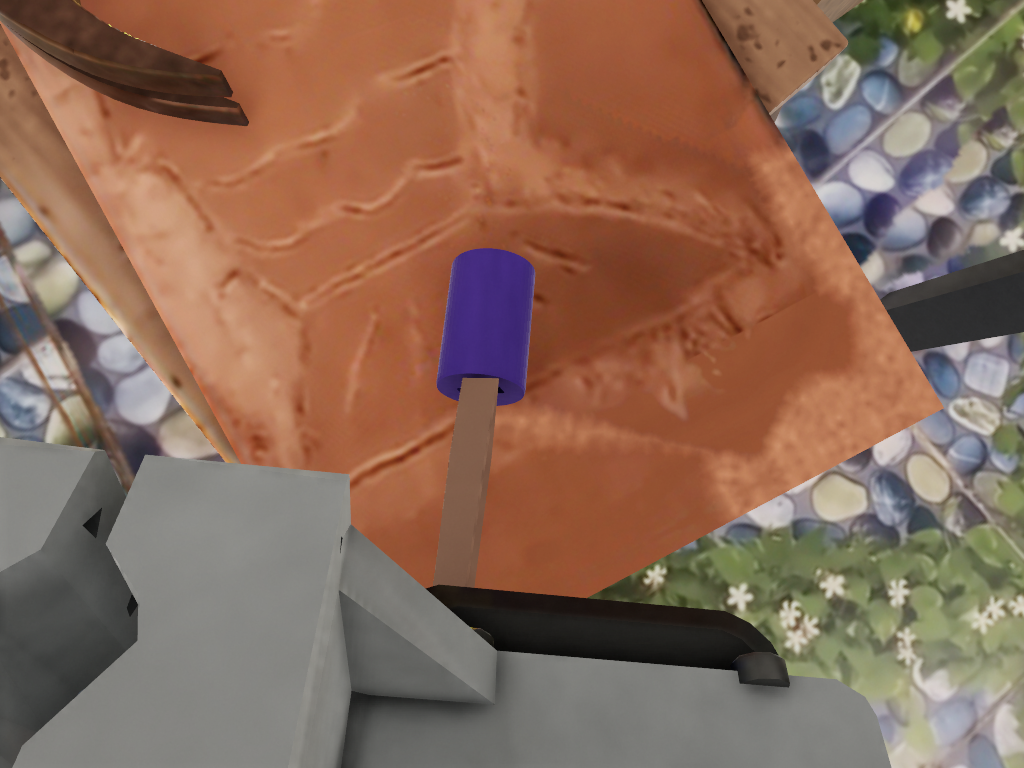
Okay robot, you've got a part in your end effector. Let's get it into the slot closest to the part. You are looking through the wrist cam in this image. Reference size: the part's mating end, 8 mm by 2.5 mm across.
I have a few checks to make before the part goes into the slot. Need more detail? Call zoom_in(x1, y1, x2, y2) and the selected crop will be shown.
zoom_in(340, 310, 590, 560)
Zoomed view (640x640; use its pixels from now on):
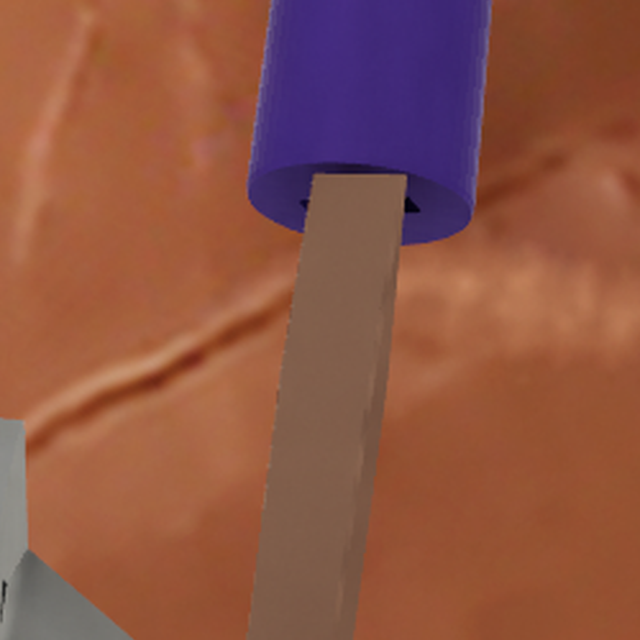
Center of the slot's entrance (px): (359, 206)
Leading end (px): (359, 175)
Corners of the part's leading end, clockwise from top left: (310, 173), (403, 174), (409, 177), (316, 176)
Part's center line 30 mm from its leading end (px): (306, 584)
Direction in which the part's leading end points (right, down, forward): [0.12, -0.97, 0.20]
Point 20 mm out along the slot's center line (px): (332, 454)
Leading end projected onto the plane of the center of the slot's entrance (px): (360, 166)
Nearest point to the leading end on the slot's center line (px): (358, 214)
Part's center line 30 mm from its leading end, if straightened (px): (315, 579)
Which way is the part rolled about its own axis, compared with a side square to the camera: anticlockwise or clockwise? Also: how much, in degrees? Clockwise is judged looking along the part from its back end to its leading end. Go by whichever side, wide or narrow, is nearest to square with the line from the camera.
Anticlockwise, 31°
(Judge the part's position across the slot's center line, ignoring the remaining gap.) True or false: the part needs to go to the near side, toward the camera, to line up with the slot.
False
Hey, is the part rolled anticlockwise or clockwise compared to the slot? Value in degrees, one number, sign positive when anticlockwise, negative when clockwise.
6
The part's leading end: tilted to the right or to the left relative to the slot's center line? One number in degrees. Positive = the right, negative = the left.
1
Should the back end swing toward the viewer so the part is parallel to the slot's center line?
Yes
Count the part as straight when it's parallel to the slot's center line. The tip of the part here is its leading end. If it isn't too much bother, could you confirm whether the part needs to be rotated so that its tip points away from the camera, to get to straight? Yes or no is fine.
Yes
